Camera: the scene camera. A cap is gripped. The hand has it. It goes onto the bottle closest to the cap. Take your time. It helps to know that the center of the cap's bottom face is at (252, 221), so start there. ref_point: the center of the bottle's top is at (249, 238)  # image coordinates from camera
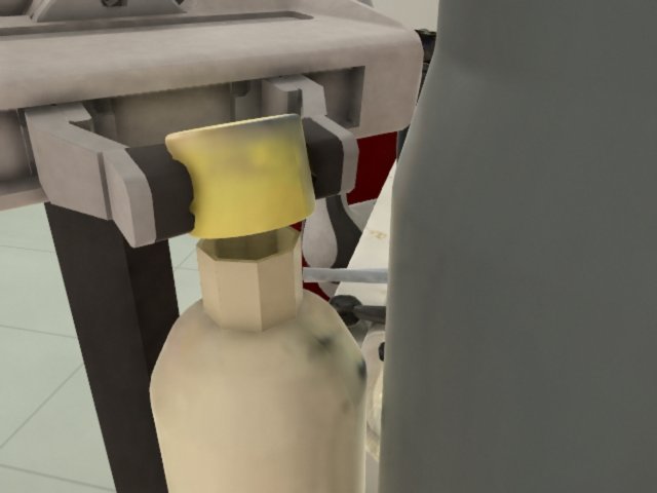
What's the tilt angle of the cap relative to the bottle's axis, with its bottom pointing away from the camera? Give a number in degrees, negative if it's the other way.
-14
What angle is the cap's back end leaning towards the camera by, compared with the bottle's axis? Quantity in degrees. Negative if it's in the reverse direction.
-14
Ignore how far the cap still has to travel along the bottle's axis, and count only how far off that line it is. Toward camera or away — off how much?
5.5 mm toward the camera.
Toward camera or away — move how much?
5.5 mm away from the camera.
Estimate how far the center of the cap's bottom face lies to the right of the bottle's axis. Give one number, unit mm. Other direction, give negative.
+1.1
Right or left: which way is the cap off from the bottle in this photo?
It's off to the right.
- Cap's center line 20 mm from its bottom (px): (237, 143)
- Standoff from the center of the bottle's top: 7.5 mm
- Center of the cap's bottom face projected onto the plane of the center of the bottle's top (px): (254, 247)
